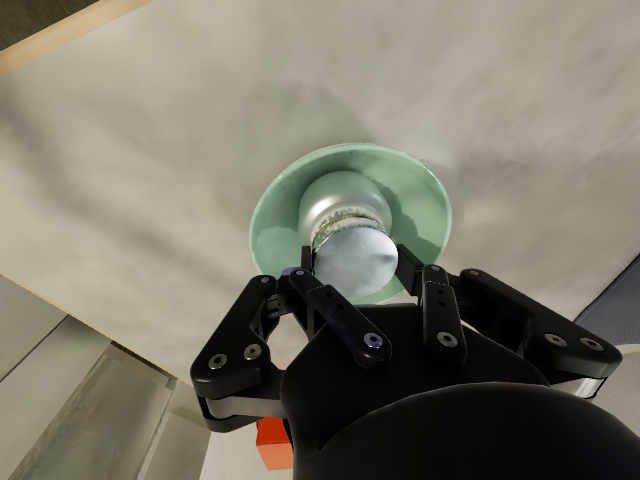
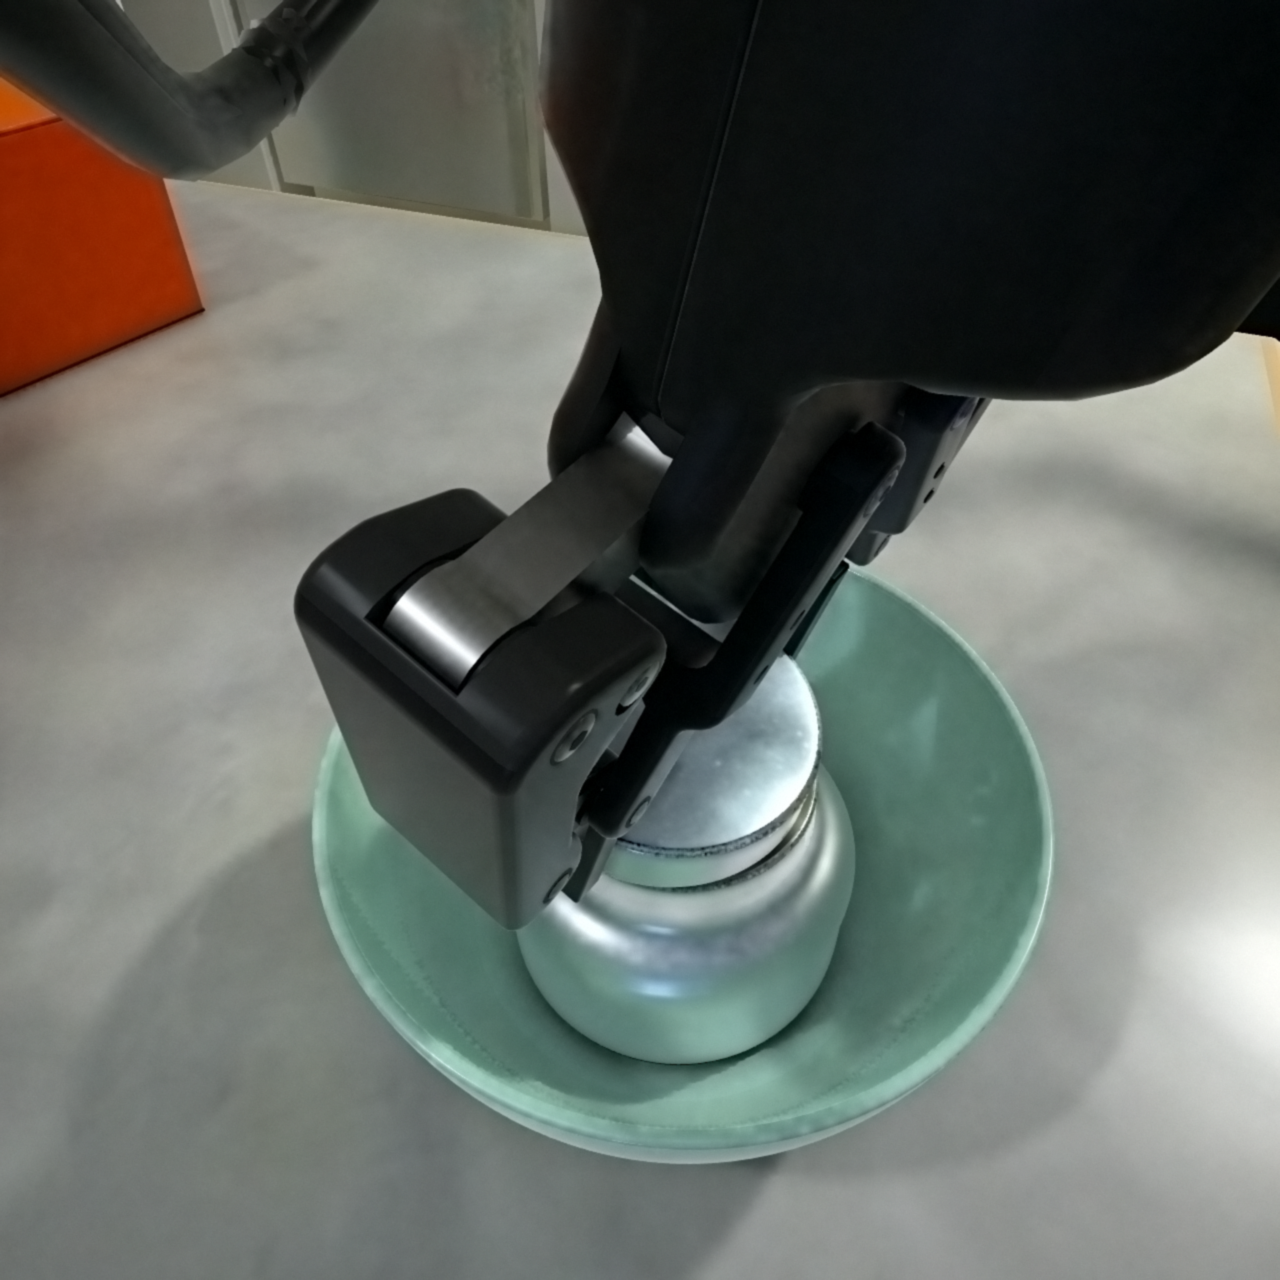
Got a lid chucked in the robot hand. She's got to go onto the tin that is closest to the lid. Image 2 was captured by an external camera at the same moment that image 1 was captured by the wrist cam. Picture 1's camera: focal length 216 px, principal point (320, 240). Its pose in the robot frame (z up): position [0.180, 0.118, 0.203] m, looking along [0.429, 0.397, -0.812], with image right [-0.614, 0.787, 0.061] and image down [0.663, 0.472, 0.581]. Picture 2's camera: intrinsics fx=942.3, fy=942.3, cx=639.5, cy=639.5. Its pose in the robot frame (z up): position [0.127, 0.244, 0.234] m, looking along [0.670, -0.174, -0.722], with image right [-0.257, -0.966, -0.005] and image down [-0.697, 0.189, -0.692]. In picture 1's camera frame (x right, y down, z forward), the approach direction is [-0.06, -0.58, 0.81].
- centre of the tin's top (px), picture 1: (350, 246)
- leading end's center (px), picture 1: (352, 255)
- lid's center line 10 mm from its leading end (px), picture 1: (355, 262)
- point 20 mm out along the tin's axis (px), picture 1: (355, 263)
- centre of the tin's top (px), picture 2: (680, 767)
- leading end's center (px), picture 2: (659, 745)
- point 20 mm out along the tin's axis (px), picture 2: (683, 707)
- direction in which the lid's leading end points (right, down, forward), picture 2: [-0.12, 0.62, 0.77]
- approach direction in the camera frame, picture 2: [0.01, 0.69, 0.72]
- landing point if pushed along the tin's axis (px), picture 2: (659, 761)
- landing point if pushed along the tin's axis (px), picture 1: (351, 251)
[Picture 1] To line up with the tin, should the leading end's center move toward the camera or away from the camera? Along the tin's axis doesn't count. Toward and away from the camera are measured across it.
toward
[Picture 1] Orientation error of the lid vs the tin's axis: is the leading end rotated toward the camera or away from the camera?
away
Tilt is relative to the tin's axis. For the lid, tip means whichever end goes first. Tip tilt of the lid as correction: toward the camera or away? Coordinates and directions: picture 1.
As correction, the tip should be tilted 8° toward the camera.
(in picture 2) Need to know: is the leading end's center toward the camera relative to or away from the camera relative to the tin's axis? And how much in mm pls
away, 1.5 mm
